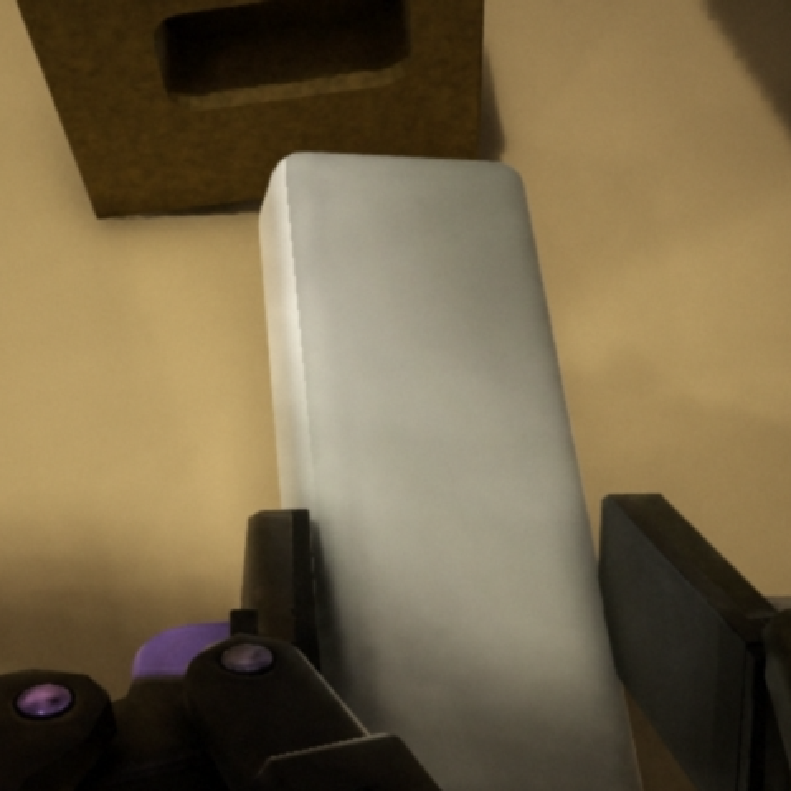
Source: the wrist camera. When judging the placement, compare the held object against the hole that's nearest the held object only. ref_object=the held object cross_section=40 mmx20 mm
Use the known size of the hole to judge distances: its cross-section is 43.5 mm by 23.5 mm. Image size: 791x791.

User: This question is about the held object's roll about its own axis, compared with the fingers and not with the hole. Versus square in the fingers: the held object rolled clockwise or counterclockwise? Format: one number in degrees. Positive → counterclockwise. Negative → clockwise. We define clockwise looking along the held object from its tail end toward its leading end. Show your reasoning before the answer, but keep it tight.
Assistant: Across its leading end, its midline runs from (271, 176) to (499, 187)
Square in the fingers, that would run from (269, 188) to (504, 175)
So it's rolled about 10° clockwise
Final answer: -10

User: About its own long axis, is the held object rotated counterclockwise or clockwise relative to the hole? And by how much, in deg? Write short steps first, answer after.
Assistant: Across its leading end, its midline runs from (271, 176) to (499, 187)
Matched to the hole, that would run from (270, 197) to (506, 166)
So it's rolled about 17° clockwise
Final answer: Clockwise, 17°

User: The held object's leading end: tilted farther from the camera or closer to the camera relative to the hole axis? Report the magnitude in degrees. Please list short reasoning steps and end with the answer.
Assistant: If it were straight, the held object would be seen about 51° from end-on
It's seen about 55° from end-on
Its tail end leans 55 - 51 = 4° farther from the camera, so its leading end points closer to the camera
Final answer: Closer, 4°

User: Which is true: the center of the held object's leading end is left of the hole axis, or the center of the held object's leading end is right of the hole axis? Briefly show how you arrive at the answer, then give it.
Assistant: Leading end at (386, 182), hole at (284, 51)
Gap along the axis ≈ 31.9 mm
Pushed straight in, it lands at (367, 36)
Its miss has a component of 84.2 px right
Scale that way ≈ 5.89 px/mm
Offset = 84.2 / 5.89 = 14.3 mm
Final answer: Right

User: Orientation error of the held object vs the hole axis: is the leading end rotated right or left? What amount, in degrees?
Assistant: 0°

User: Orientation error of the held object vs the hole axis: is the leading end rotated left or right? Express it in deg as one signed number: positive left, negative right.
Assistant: 0
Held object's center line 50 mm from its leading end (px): (426, 473)
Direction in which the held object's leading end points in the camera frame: [-0.05, -0.89, 0.45]
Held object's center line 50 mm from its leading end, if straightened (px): (424, 463)
